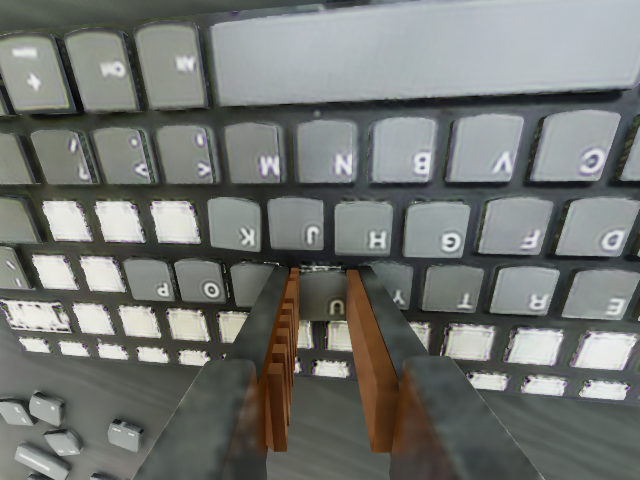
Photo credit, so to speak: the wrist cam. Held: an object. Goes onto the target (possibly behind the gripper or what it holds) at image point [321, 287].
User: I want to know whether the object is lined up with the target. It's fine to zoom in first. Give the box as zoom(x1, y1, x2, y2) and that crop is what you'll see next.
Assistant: zoom(270, 250, 370, 350)
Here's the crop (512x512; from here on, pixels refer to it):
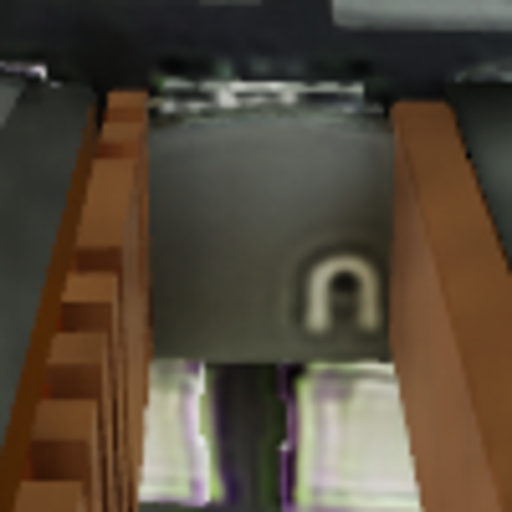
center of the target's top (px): (265, 192)
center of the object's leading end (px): (269, 227)
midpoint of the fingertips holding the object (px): (269, 211)
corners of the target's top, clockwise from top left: (145, 87), (383, 94), (381, 294), (156, 283)
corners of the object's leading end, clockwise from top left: (133, 102), (411, 105), (397, 344), (136, 342)
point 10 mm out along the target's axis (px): (245, 289)
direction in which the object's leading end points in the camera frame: [-0.01, -0.30, 0.95]
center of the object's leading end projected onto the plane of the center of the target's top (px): (276, 194)
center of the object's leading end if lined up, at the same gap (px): (258, 225)
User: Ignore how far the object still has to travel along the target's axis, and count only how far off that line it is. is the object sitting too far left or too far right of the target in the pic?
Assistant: too far right
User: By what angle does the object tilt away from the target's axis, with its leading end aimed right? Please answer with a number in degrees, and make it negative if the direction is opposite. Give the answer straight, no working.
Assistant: -7
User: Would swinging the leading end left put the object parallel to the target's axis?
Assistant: no
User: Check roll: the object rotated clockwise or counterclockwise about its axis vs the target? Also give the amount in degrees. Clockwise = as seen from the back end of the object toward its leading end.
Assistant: clockwise, 2 deg
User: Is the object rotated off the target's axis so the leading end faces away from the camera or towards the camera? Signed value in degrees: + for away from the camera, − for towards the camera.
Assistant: +3
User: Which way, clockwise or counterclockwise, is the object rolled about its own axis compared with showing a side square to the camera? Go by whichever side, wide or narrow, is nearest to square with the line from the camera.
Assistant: clockwise
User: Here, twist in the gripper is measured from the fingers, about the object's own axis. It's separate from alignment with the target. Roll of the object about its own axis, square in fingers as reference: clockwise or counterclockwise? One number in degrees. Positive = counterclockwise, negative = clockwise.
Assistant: -1
